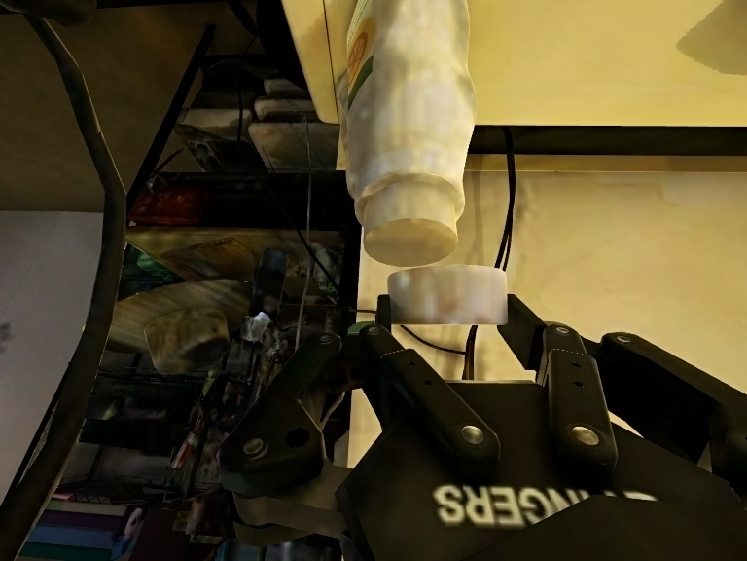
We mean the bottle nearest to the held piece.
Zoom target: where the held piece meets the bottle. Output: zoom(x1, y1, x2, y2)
zoom(320, 80, 610, 370)
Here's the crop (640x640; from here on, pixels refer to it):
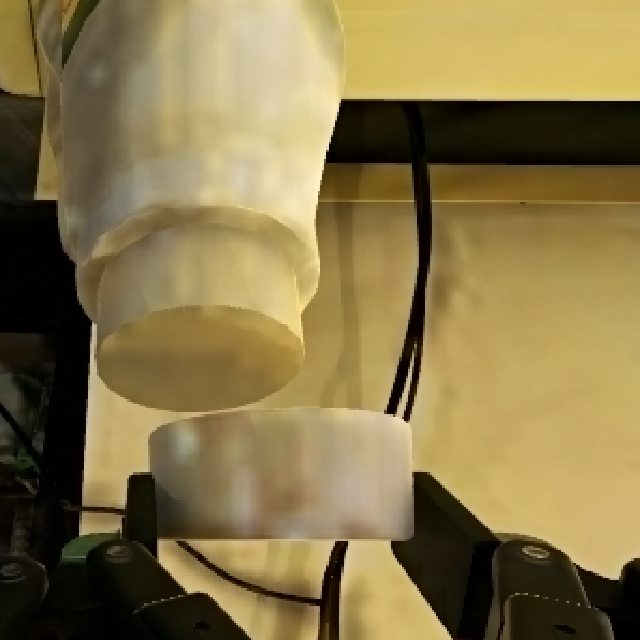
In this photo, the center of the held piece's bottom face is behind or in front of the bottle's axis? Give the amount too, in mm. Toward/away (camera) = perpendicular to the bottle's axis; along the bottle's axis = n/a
3 mm in front
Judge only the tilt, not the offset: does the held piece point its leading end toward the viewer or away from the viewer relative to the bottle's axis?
toward
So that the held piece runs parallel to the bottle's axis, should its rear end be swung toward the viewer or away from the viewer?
toward
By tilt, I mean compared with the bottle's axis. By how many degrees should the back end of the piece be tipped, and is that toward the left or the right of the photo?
2°, toward the right.
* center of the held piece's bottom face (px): [274, 431]
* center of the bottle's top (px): [198, 366]
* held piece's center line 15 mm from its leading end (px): [276, 492]
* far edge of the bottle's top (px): [205, 413]
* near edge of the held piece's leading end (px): [279, 406]
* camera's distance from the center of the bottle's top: 17.9 cm
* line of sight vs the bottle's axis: 59 degrees
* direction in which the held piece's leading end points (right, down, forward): [0.00, -0.99, 0.15]
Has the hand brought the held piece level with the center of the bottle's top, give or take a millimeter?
no
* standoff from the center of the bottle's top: 22 mm
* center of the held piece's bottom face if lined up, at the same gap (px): [200, 440]
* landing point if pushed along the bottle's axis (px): [267, 355]
